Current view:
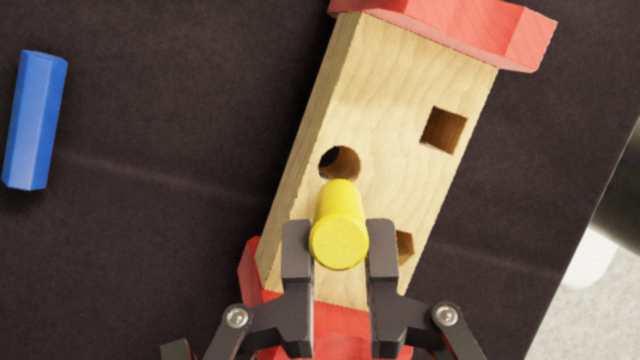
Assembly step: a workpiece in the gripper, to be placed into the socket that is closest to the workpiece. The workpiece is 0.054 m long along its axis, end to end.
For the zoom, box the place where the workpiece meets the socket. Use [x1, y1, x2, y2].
[260, 80, 470, 290]
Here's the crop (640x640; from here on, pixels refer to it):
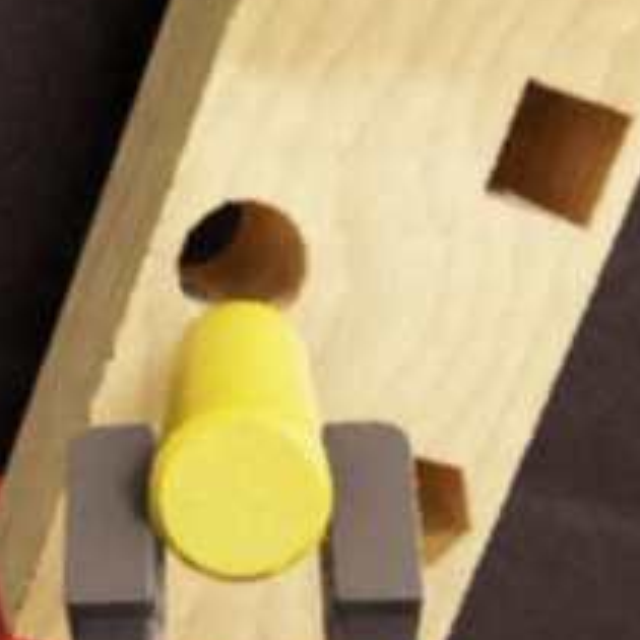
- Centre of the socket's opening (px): (243, 266)
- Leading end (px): (240, 364)
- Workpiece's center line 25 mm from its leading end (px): (240, 415)
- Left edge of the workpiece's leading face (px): (175, 365)
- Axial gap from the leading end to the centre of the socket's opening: 6.5 mm
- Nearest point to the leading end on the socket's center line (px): (257, 281)
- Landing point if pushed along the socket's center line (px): (226, 347)
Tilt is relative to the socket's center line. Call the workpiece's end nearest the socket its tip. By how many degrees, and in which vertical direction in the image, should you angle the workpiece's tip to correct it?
7° up
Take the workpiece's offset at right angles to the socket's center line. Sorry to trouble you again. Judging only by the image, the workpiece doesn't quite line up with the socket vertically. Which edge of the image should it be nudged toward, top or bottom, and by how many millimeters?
Top, 10.1 mm
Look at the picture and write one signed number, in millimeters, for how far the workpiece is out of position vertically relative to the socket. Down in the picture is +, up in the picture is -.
+10.1 mm
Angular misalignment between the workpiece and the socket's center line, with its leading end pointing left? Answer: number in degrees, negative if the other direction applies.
-15
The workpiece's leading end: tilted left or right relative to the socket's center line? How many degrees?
15° right
